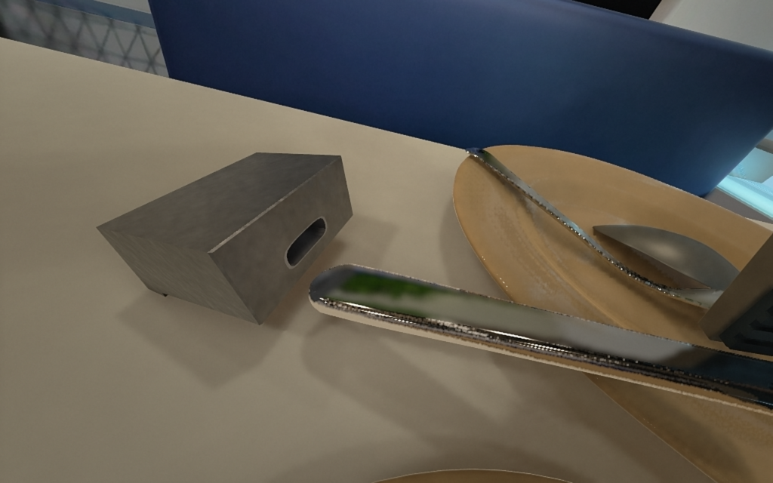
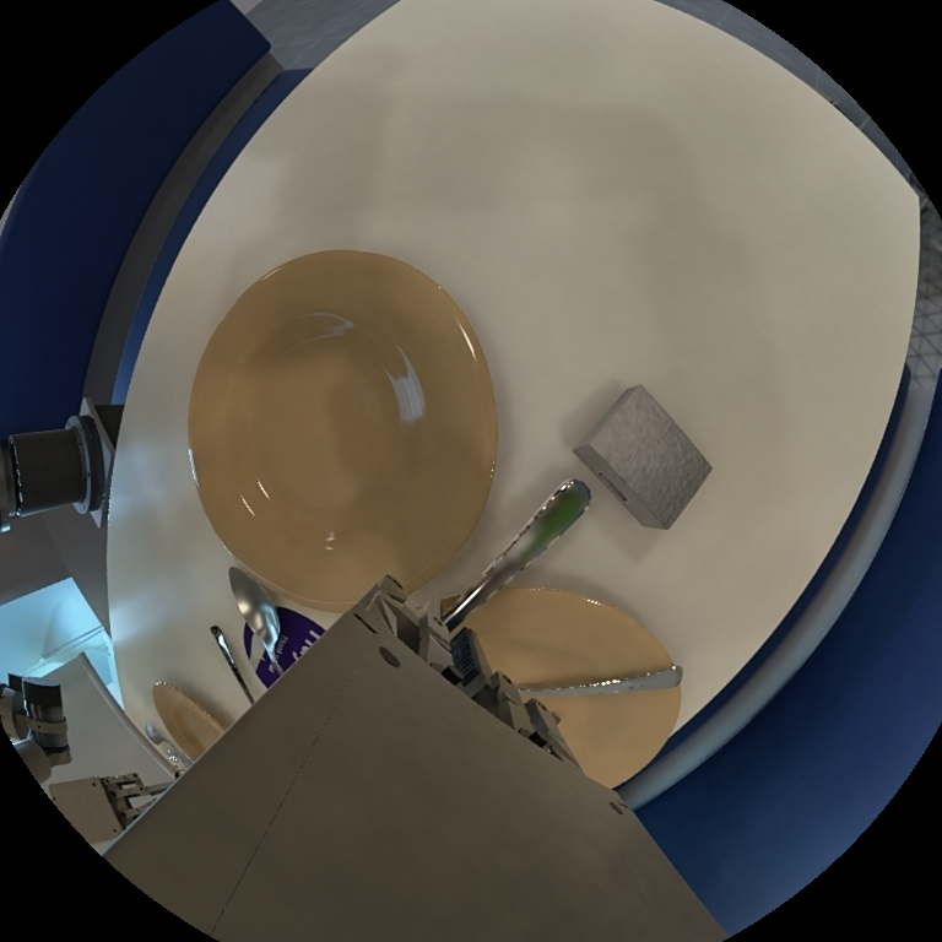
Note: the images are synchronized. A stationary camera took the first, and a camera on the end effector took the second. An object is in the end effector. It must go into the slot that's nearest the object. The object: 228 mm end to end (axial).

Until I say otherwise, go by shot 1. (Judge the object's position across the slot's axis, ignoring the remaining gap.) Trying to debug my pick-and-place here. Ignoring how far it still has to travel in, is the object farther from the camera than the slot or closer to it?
Closer

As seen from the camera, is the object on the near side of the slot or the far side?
near

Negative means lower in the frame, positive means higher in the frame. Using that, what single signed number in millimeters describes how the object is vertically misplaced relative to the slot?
-12 mm
